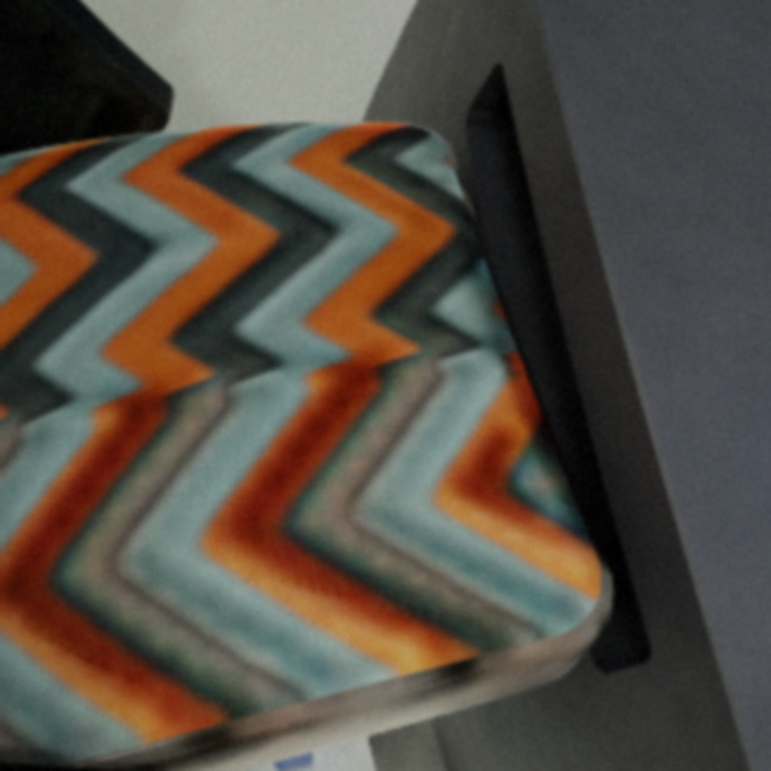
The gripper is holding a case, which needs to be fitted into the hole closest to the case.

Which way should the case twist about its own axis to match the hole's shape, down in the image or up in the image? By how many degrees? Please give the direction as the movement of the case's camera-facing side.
14° down
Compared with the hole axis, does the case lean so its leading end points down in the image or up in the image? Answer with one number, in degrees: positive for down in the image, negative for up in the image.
-1
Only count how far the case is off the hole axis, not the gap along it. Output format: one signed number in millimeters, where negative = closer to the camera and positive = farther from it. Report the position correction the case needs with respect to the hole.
-2.6
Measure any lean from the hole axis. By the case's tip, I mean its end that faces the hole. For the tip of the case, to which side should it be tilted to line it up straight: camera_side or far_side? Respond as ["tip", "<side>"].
["tip", "far_side"]
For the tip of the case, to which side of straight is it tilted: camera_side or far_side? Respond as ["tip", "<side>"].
["tip", "camera_side"]
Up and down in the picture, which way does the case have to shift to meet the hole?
Up
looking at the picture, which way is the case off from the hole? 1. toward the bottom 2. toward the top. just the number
1
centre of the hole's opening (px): (533, 331)
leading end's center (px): (500, 343)
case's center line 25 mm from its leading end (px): (292, 362)
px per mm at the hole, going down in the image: 8.3
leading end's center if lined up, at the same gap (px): (510, 332)
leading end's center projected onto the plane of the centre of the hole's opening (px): (523, 342)
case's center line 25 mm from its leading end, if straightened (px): (294, 357)
